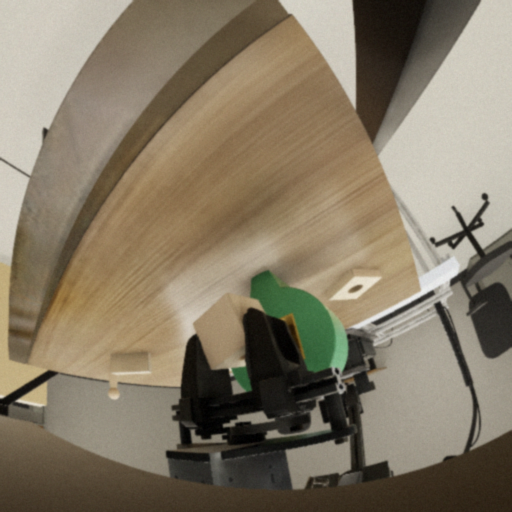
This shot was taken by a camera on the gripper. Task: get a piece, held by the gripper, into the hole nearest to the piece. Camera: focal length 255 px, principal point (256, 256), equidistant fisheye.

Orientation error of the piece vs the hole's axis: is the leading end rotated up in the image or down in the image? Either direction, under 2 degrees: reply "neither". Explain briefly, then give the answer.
Leading end at (251, 333)
20 mm back along its center line: (229, 332)
If it were straight, that would be at (232, 327)
The difference has a component of 5.8 px down in the image
At about 1.83 px/mm, that's 5.8 / 1.83 = 3.2 mm
Its rear end leans asin(3.2 / 20) = 9° that way, so its leading end points up in the image
=> Up
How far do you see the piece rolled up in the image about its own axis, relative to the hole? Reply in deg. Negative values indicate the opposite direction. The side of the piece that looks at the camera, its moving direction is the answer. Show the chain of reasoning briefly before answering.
Across its leading end, its midline runs from (241, 314) to (262, 354)
Matched to the hole, that would run from (245, 311) to (258, 356)
So it's rolled about 13° up in the image
=> 13
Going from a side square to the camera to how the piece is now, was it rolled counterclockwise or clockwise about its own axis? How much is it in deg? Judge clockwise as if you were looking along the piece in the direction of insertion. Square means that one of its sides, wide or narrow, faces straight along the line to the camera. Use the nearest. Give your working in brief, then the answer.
Across its leading end, its midline runs from (241, 314) to (262, 354)
Square to the camera, that would run from (252, 309) to (250, 357)
So it's rolled about 34° counterclockwise
=> Counterclockwise, 34 degrees
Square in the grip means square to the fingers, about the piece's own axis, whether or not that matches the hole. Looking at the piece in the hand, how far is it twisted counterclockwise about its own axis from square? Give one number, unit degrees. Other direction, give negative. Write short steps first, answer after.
Across its leading end, its midline runs from (241, 314) to (262, 354)
Square in the fingers, that would run from (245, 311) to (257, 357)
So it's rolled about 14° counterclockwise
=> 14
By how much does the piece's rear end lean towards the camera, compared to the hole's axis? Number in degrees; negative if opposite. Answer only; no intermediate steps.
-1
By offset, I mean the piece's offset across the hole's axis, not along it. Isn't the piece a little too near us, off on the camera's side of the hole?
No
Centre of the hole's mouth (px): (276, 343)
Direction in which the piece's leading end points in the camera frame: [0.57, 0.26, 0.78]
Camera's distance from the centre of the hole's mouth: 18.0 cm
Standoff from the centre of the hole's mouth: 29.9 mm
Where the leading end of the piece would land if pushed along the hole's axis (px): (274, 340)
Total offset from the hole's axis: 2.8 mm
